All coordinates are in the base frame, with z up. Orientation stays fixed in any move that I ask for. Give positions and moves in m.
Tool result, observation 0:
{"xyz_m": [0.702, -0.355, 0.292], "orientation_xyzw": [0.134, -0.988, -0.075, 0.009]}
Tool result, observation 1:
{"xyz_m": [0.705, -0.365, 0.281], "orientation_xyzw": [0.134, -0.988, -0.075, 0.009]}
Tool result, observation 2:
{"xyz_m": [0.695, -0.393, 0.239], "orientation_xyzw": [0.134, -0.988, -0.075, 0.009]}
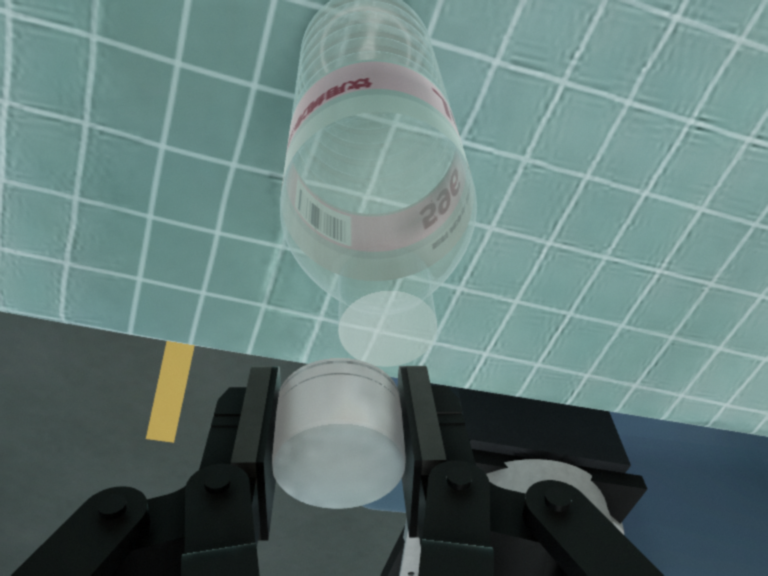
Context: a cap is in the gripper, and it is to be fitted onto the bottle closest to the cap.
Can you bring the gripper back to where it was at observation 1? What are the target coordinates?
[0.705, -0.365, 0.281]
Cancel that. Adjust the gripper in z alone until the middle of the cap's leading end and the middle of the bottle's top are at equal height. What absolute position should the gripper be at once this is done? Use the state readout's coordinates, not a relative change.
[0.695, -0.393, 0.222]
